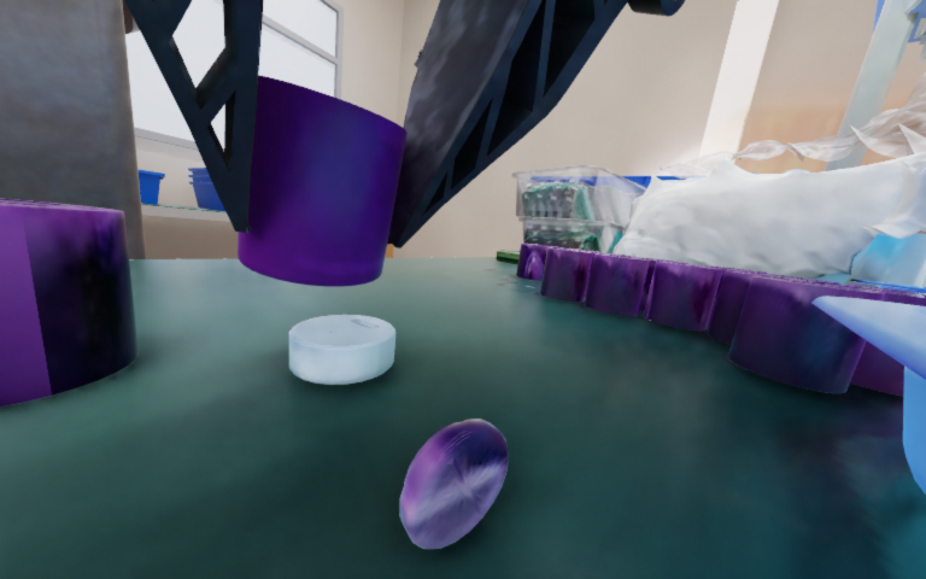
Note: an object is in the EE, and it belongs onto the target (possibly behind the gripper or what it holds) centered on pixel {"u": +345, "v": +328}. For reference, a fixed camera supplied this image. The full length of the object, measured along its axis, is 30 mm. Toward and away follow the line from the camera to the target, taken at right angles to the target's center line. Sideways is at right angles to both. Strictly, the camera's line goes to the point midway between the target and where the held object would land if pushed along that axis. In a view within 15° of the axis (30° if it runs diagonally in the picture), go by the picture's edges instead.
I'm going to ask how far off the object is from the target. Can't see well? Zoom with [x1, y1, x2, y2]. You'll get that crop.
[180, 30, 570, 420]
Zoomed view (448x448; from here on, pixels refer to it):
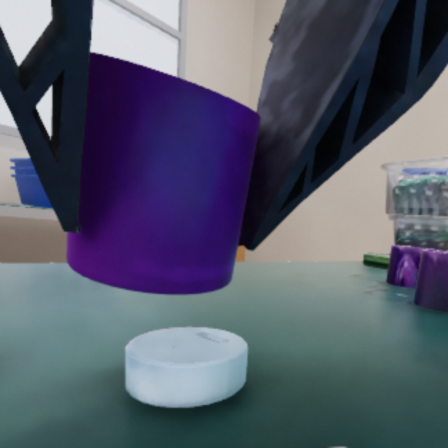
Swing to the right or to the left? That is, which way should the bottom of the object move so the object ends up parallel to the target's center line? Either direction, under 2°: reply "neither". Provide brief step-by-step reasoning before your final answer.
Bottom at (157, 267)
30 mm back along its center line: (176, 90)
If it were straight, that would be at (160, 93)
The difference has a component of 16.9 px to the right
At about 6.81 px/mm, that's 16.9 / 6.81 = 2.5 mm
Its top leans asin(2.5 / 30) = 5° that way, so its bottom points to the left
Final answer: right
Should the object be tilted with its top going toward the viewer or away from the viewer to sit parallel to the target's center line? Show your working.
If it were straight, the object would be seen about 82° from end-on
It's seen about 72° from end-on
Its top leans 82 - 72 = 10° toward the viewer, so its bottom points away from the viewer
Final answer: away
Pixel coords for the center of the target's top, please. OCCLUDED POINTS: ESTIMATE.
(190, 343)
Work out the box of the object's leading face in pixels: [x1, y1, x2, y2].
[66, 245, 231, 295]
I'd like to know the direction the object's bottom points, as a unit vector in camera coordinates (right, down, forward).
[-0.25, 0.92, 0.31]
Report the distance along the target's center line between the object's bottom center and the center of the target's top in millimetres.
15.1 mm
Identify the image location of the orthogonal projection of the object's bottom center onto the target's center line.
(193, 269)
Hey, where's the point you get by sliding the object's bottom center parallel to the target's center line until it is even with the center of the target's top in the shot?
(156, 343)
